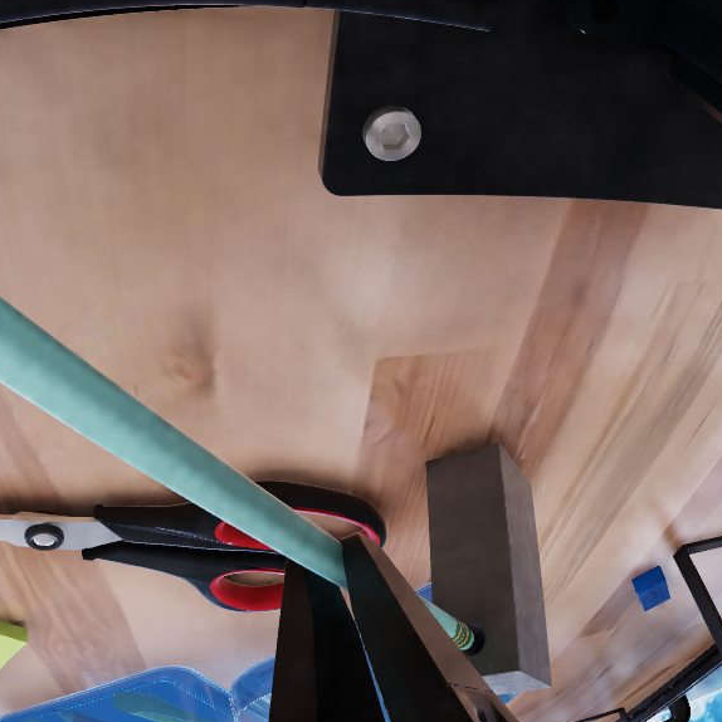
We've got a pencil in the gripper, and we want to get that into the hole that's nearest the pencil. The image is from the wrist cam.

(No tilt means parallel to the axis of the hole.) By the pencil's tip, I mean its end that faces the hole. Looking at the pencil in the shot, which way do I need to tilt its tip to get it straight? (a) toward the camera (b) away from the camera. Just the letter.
a

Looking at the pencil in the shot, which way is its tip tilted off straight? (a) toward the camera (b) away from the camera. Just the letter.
b
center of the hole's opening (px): (468, 639)
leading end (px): (464, 639)
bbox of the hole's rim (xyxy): [453, 623, 485, 656]
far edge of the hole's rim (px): (455, 632)
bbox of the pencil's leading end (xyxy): [454, 628, 475, 650]
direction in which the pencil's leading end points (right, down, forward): [0.41, 0.41, 0.81]
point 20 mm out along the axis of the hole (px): (441, 624)
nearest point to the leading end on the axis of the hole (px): (466, 638)
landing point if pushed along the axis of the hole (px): (466, 640)
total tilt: 6°
